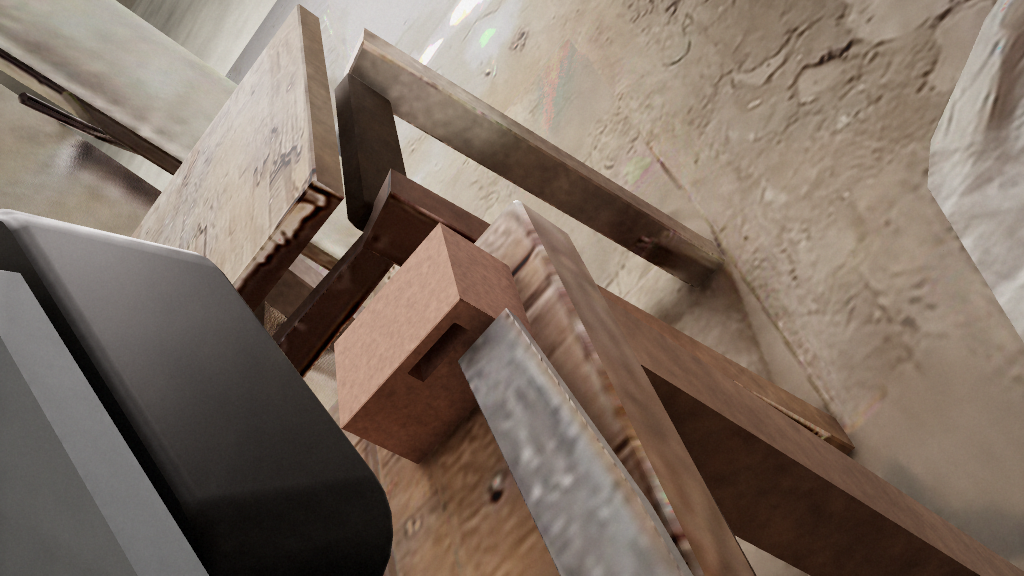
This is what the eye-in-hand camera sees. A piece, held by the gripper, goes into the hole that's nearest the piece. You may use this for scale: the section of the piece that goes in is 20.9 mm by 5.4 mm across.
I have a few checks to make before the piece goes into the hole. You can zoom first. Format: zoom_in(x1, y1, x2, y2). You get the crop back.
zoom_in(260, 166, 670, 576)
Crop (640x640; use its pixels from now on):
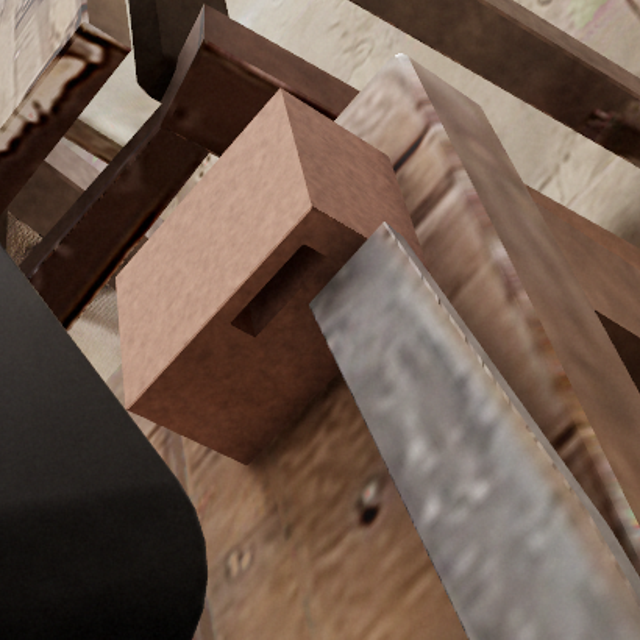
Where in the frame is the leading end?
[355, 266]
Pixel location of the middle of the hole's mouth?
[278, 291]
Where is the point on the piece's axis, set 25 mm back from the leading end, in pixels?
[397, 338]
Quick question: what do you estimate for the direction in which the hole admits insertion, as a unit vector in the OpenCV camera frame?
[-0.19, -0.56, 0.81]
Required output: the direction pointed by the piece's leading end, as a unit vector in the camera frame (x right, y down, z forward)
[-0.29, -0.43, 0.85]
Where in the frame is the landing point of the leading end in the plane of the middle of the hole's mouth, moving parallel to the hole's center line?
[353, 257]
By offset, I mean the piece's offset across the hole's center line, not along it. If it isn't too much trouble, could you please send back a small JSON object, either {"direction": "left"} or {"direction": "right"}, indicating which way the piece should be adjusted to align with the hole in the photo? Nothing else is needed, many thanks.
{"direction": "left"}
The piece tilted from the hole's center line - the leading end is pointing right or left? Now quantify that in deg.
7 deg left
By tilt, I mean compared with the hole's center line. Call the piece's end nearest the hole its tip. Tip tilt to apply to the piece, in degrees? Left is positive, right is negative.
-7°
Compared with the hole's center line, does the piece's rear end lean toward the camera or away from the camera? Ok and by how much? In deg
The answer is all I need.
7 deg toward
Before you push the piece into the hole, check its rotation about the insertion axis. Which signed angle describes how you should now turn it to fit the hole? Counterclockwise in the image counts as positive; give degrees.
+8°
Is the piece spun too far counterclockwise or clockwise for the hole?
Clockwise
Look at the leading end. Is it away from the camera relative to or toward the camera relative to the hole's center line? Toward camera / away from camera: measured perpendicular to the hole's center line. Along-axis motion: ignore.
Toward
